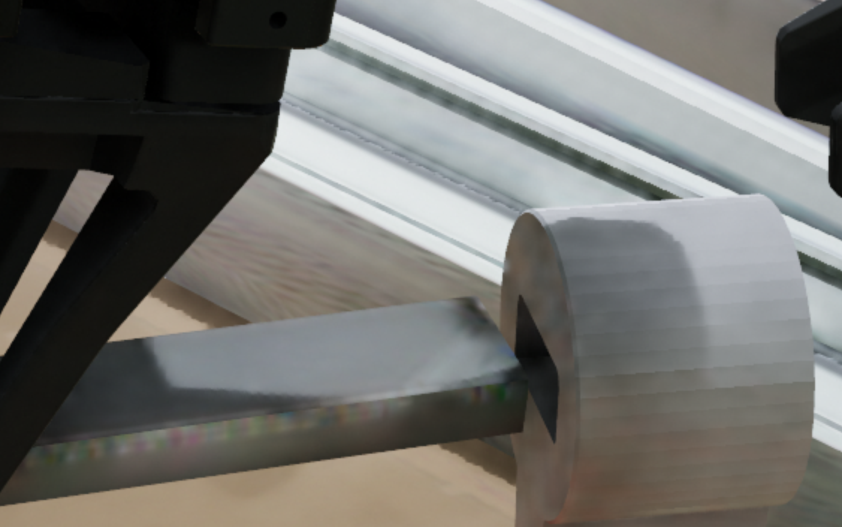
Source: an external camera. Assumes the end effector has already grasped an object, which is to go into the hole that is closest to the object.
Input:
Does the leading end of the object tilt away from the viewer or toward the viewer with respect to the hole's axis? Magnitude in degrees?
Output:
9° away
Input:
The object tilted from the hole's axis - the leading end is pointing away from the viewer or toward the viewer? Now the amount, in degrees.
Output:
9° away
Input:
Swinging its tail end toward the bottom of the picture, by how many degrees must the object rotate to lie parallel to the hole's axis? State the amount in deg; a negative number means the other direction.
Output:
-3
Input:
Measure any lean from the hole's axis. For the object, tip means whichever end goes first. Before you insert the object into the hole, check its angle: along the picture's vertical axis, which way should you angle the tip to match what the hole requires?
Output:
Down
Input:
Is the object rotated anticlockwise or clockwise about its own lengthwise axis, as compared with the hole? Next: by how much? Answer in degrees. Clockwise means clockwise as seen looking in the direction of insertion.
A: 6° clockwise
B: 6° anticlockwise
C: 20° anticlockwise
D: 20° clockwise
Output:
A
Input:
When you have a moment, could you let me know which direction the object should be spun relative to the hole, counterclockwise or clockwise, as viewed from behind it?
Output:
Counterclockwise
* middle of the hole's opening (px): (536, 366)
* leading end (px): (499, 360)
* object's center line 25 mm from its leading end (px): (350, 380)
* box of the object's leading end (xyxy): [468, 296, 530, 425]
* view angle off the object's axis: 68°
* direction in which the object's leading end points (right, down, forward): [0.92, -0.11, 0.37]
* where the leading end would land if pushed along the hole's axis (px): (534, 357)
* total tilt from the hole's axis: 9°
